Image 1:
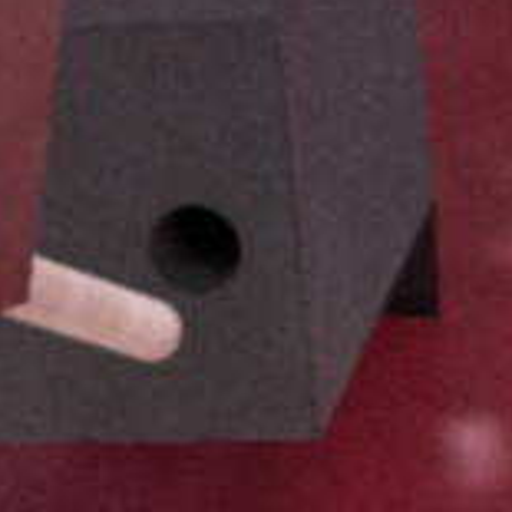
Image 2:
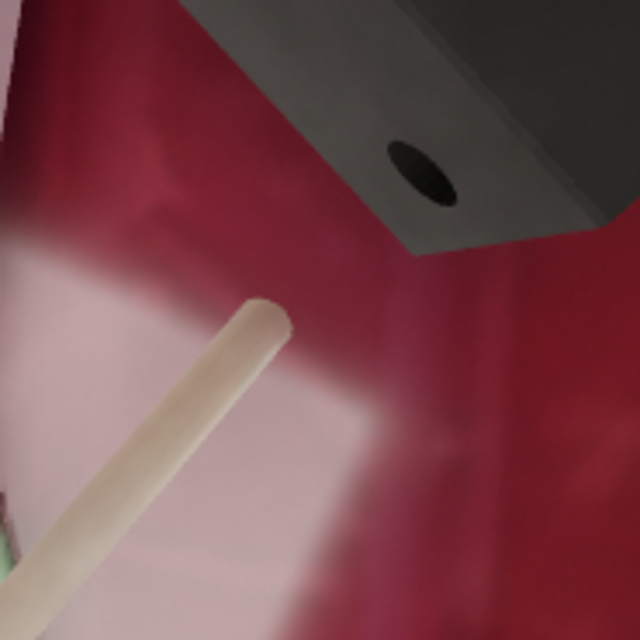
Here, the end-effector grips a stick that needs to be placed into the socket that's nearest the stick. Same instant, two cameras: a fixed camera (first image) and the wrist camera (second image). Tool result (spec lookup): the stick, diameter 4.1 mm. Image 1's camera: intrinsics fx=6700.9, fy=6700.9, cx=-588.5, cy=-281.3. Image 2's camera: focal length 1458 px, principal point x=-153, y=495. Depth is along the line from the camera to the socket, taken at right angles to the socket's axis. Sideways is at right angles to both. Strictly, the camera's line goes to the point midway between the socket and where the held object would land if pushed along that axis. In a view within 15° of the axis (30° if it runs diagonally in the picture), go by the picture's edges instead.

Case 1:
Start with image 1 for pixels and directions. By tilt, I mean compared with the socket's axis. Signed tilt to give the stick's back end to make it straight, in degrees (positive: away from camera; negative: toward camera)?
+22°
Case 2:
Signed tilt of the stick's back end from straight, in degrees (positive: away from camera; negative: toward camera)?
-22°
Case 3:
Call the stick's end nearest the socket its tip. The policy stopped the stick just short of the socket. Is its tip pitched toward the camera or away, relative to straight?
Its tip is pitched away from the camera.
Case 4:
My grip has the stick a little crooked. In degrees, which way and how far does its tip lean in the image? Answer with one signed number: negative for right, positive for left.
-13°
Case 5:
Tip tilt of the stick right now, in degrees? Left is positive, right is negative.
-13°
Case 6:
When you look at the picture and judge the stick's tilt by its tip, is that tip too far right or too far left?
The tip is too far right.
